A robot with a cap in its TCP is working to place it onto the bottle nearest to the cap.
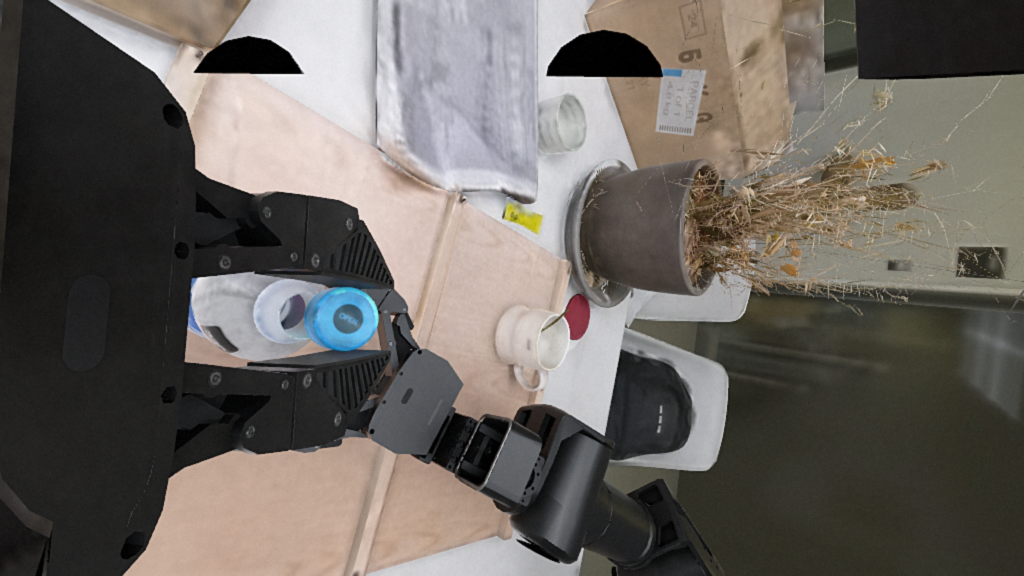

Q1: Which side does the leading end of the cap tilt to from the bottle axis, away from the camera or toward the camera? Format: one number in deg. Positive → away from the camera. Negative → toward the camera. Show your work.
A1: If it were straight, the cap would be seen about 28° from end-on
It's seen about 17° from end-on
Its back end leans 28 - 17 = 11° toward the camera, so its leading end points away from the camera
=> +11

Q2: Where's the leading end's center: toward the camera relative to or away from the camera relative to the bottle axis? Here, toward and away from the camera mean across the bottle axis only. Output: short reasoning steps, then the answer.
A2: Leading end at (336, 318), bottle at (303, 315)
Gap along the axis ≈ 7.6 mm
Pushed straight on, it lands at (329, 316)
Its miss has a component of 24.9 px away from the camera
Scale that way ≈ 1.95 px/mm
Offset = 24.9 / 1.95 = 12.8 mm
=> Away

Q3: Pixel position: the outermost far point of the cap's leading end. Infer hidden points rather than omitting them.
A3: (366, 326)

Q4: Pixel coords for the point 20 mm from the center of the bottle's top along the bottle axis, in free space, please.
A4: (322, 321)

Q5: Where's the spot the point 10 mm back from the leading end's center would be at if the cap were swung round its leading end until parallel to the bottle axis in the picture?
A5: (346, 321)

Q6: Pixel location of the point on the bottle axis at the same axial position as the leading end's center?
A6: (310, 317)
